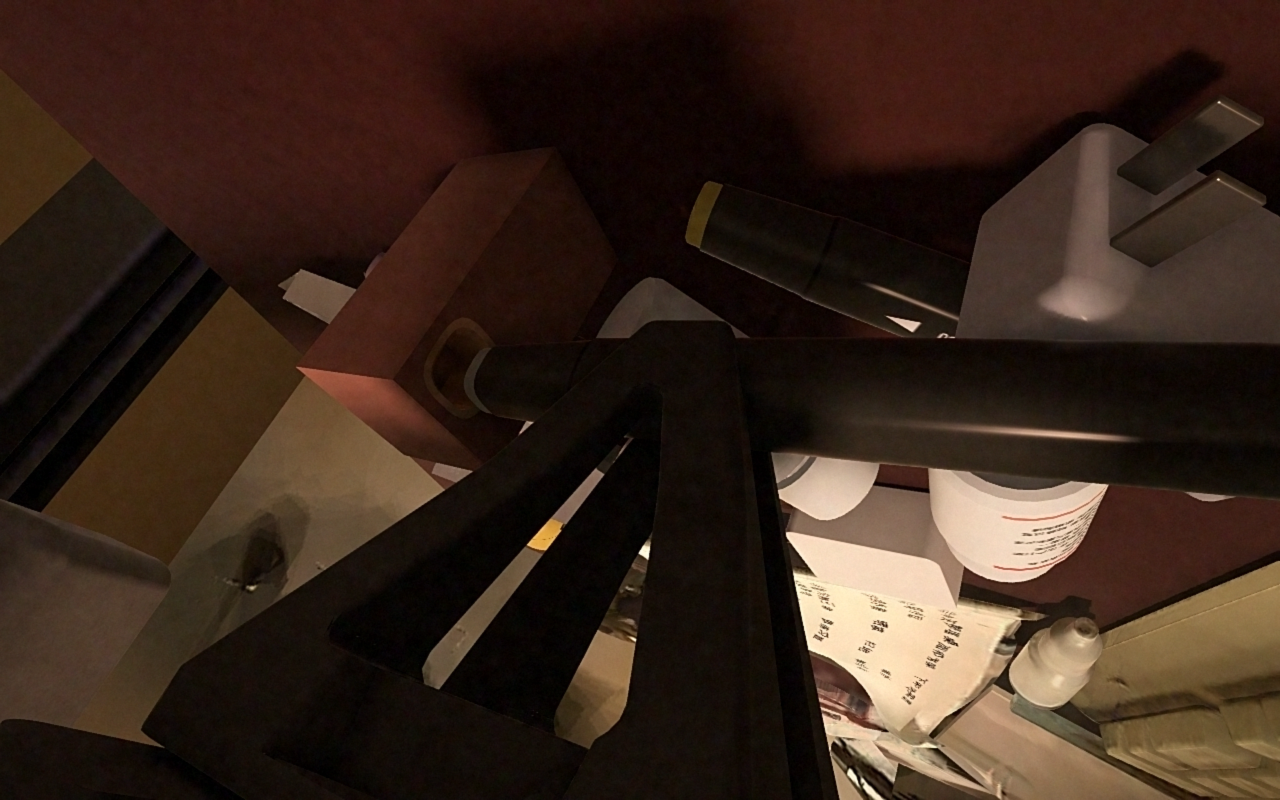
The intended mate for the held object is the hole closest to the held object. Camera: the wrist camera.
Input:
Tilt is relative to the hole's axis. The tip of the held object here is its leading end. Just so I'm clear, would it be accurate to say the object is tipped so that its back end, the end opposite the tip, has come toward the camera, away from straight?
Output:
No
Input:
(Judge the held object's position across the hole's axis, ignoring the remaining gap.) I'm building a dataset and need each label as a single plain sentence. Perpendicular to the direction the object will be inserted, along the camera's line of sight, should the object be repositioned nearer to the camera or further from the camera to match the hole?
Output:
It should be repositioned nearer to the camera.
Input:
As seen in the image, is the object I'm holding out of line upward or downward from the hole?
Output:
downward
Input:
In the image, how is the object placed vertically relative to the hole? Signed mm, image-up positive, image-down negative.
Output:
-1.8 mm
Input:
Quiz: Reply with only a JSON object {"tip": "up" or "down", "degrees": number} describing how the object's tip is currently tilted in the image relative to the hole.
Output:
{"tip": "down", "degrees": 3}
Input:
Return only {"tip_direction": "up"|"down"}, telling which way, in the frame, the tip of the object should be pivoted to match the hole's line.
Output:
{"tip_direction": "up"}
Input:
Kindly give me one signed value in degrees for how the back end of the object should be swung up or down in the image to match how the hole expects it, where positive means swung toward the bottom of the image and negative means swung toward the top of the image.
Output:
+3°
